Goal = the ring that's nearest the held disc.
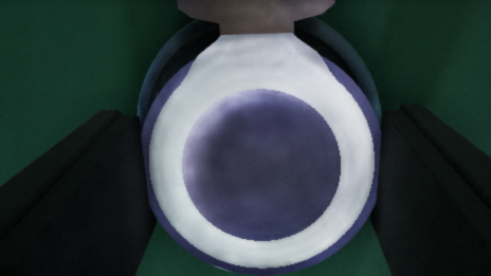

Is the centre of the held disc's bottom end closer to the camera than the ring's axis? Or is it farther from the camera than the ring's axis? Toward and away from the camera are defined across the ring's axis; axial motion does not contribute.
Closer
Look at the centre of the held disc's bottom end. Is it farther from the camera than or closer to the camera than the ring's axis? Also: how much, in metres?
0.005 m closer
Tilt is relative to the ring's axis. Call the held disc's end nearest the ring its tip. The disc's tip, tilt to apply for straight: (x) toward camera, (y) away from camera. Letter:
x
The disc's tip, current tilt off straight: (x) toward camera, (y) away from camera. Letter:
y
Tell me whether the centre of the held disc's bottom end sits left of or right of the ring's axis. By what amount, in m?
0.000 m
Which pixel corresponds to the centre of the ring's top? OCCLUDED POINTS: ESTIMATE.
(257, 139)
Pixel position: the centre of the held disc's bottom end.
(260, 129)
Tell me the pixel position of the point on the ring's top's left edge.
(135, 109)
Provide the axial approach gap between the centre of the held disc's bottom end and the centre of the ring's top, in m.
0.008
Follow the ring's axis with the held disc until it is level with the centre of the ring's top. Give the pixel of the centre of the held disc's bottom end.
(263, 117)
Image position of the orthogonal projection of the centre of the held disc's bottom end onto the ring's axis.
(254, 152)
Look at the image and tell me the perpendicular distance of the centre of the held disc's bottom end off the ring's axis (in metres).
0.005
